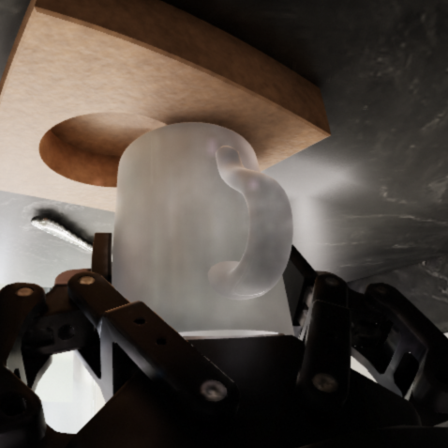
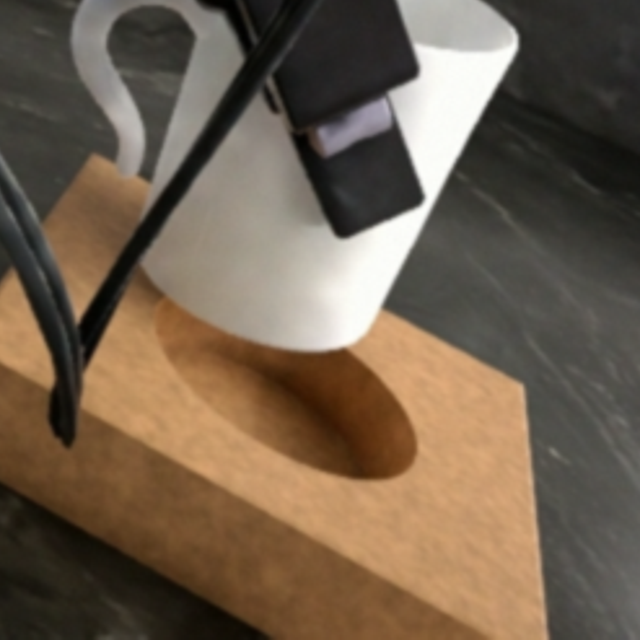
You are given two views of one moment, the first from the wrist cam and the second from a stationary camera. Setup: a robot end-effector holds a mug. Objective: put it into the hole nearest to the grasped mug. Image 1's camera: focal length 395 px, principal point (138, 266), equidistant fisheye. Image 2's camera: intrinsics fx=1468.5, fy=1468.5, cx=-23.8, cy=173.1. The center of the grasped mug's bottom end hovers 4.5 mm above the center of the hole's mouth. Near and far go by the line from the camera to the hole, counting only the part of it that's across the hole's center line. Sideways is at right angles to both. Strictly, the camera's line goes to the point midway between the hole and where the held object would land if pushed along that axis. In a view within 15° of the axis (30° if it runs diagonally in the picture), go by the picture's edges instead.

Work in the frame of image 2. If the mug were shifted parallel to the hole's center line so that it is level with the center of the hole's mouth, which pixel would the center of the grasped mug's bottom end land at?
(241, 295)
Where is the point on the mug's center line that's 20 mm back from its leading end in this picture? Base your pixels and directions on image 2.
(276, 217)
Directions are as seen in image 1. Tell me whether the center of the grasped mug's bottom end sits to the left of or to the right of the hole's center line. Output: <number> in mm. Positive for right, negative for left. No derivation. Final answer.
34.2
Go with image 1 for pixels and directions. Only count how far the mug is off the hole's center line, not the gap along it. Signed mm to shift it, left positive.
34.2 mm
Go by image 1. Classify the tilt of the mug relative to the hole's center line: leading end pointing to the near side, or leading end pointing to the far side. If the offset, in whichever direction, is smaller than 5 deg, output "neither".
Far side
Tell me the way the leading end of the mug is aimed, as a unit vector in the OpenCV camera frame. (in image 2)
[-0.25, 0.86, 0.44]
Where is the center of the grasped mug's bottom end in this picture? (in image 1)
(187, 165)
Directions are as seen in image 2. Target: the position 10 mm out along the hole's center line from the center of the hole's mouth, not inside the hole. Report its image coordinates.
(305, 345)
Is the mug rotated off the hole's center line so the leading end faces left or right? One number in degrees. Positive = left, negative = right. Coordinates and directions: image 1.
2
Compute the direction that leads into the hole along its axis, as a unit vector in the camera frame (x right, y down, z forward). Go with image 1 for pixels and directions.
[0.02, -0.97, 0.23]
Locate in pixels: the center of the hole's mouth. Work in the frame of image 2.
(285, 376)
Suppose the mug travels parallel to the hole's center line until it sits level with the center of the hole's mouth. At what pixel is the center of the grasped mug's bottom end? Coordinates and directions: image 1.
(187, 157)
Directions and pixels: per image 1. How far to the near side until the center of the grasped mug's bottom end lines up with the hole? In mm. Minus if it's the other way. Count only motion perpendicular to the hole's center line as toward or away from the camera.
1.0
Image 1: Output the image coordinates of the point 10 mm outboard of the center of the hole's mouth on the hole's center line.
(113, 174)
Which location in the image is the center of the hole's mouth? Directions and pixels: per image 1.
(114, 155)
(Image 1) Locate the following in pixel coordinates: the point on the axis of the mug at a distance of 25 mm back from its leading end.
(191, 212)
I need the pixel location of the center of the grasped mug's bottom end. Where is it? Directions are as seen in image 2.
(249, 282)
